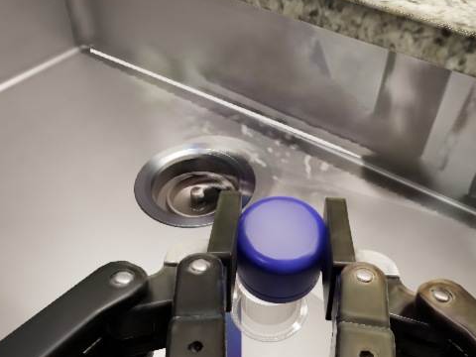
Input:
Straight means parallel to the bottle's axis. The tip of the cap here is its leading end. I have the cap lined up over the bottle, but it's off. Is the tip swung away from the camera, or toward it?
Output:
Away from the camera.

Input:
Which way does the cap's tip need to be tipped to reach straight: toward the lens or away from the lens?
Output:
Toward the lens, by 4°.

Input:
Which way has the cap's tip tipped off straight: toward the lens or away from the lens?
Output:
Away from the lens, by 4°.

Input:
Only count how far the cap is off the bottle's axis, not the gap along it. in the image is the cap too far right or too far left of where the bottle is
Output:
too far right

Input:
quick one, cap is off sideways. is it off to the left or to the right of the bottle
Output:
to the right
